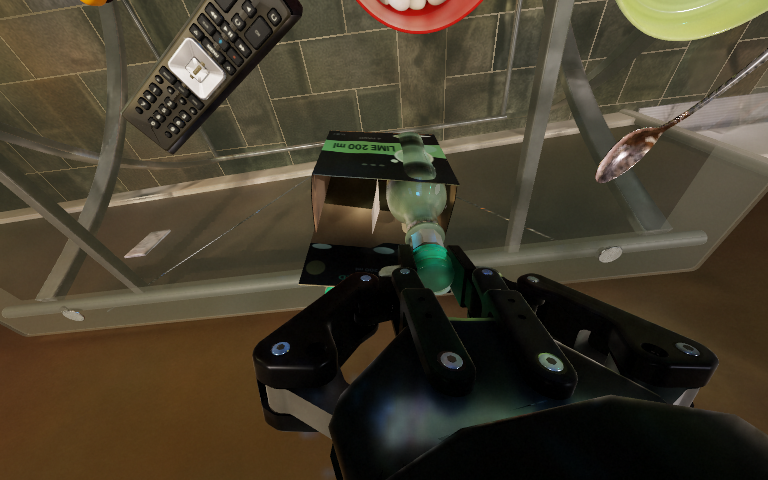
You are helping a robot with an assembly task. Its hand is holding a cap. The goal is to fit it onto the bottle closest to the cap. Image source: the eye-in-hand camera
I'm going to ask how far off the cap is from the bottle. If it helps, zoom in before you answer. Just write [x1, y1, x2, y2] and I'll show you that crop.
[390, 210, 490, 310]
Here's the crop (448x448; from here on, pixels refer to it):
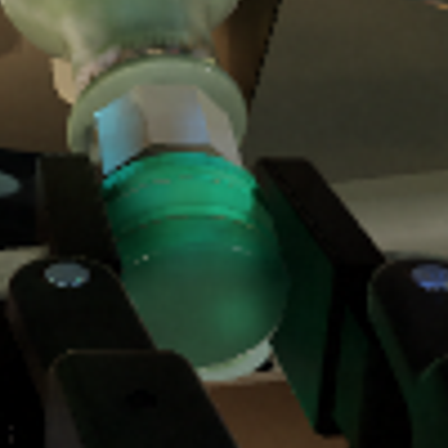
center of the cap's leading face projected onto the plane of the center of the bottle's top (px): (170, 206)
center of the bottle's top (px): (171, 197)
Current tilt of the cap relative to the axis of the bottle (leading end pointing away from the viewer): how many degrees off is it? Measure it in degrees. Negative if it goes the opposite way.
-0.5
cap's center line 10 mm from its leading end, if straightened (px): (184, 274)
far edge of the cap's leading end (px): (186, 282)
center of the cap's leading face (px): (173, 220)
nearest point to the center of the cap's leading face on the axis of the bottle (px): (174, 211)
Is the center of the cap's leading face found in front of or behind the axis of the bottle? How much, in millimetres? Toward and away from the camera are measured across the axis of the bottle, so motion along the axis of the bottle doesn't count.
2 mm behind
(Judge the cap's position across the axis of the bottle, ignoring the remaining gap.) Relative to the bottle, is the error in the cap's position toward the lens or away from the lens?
Away from the lens
